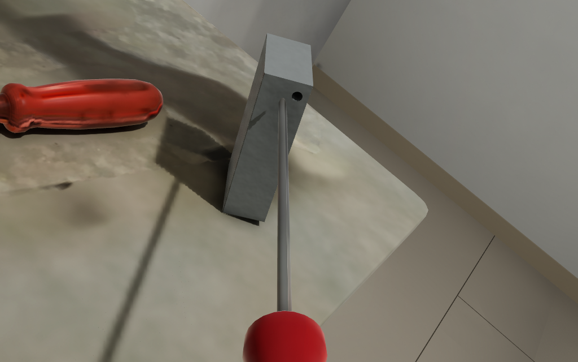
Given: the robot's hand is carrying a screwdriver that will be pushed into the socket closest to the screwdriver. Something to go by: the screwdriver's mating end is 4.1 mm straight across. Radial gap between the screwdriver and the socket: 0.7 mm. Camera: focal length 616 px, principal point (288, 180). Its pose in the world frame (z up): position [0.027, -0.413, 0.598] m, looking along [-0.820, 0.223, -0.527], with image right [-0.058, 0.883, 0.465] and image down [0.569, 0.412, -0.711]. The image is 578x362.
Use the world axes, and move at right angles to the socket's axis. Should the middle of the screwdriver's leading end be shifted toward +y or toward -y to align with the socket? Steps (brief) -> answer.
Move to the right ≈ 7.3 mm, along [-0.06, 0.88, 0.47]
Move further from the camera ≈ 0.5 mm, along [-0.03, 0.47, -0.88]
y: 7.3 × 0.88 + 0.5 × 0.47 = 6.7 mm
Final answer: +y

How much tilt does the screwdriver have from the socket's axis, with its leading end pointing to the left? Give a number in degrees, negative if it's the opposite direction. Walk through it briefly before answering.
Leading end at (282, 98)
50 mm back along its center line: (282, 142)
If it were straight, that would be at (281, 155)
The difference has a component of 1.5 px to the right
At about 2.35 px/mm, that's 1.5 / 2.35 = 0.6 mm
Its rear end leans asin(0.6 / 50) = 1° that way, so its leading end points to the left
Final answer: 1

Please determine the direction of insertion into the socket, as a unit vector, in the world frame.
[-1.00, -0.06, 0.00]

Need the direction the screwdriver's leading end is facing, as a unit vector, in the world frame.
[-0.99, -0.02, -0.12]

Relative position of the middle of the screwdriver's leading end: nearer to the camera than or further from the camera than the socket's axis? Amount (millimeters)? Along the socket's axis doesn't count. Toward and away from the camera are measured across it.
nearer, 0.5 mm

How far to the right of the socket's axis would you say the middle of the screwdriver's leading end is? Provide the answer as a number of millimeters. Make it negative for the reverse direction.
-7.3

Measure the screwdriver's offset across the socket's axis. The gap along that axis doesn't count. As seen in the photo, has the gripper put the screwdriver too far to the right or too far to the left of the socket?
It has put it too far to the left.

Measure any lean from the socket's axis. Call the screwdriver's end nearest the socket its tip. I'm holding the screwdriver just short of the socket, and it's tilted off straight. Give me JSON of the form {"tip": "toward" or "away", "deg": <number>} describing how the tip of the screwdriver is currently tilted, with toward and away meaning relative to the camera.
{"tip": "away", "deg": 7}

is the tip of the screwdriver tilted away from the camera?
yes

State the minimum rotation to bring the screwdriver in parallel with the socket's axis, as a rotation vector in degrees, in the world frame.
[0, 7, 3]

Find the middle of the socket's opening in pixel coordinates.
(297, 96)

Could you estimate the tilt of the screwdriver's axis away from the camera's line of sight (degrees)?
22°

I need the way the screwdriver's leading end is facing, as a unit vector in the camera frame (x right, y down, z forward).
[-0.01, -0.49, 0.87]

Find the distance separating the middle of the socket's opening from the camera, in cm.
31.0 cm

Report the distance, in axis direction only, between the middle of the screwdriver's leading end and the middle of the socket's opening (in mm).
3.1 mm

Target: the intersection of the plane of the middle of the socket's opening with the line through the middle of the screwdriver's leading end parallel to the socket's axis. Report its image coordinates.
(282, 95)

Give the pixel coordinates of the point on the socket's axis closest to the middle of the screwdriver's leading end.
(297, 99)
